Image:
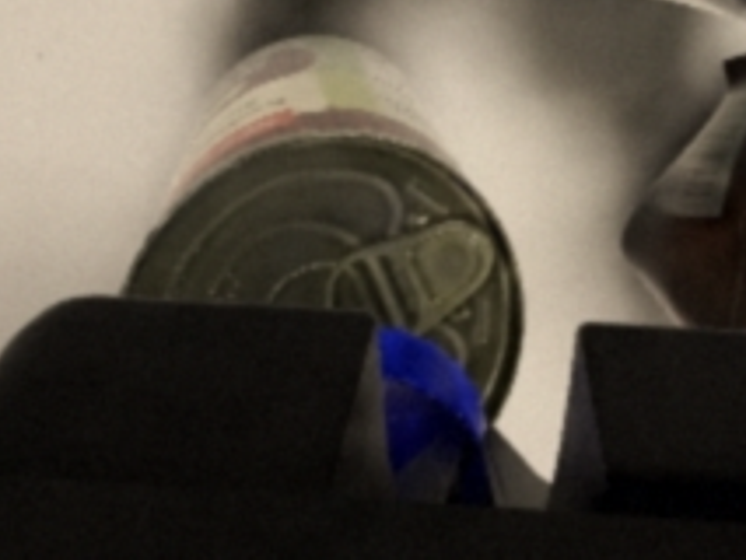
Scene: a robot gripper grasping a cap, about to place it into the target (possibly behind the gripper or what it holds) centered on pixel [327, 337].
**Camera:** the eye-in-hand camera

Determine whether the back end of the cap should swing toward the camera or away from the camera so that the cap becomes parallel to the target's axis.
Toward

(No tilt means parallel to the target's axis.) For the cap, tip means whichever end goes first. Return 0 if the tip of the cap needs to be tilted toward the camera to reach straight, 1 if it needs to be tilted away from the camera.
1
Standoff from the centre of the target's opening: 10 mm

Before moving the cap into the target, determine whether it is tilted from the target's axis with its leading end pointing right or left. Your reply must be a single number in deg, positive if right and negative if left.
+14
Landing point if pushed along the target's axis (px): (365, 387)

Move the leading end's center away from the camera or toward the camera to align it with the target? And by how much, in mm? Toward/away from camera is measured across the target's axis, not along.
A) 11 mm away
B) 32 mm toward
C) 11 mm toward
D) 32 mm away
C
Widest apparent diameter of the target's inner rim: 426 px
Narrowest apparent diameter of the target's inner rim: 379 px
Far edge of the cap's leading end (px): (386, 517)

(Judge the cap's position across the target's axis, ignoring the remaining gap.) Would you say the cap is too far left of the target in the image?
No

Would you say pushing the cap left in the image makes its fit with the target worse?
No
